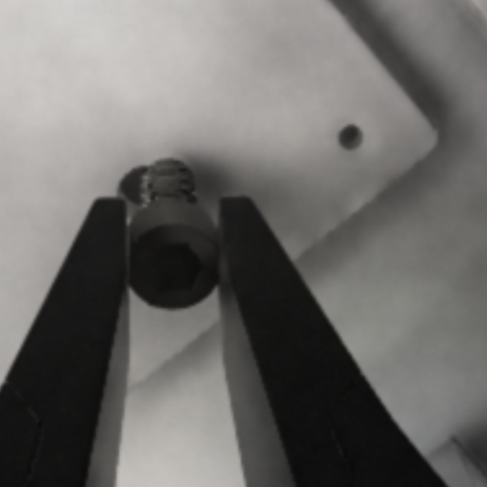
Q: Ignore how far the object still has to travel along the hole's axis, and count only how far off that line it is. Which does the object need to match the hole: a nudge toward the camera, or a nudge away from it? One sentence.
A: It needs a nudge away from the camera.
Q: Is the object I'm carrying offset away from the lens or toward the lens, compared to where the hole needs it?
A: It's offset toward the lens.
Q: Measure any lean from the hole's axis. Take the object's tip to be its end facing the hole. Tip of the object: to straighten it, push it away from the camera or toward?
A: Away
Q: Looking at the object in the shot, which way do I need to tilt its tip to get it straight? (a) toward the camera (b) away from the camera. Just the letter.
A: b
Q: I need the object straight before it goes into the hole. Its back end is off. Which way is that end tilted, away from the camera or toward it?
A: Away from the camera.
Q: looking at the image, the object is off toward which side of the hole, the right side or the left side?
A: the right side
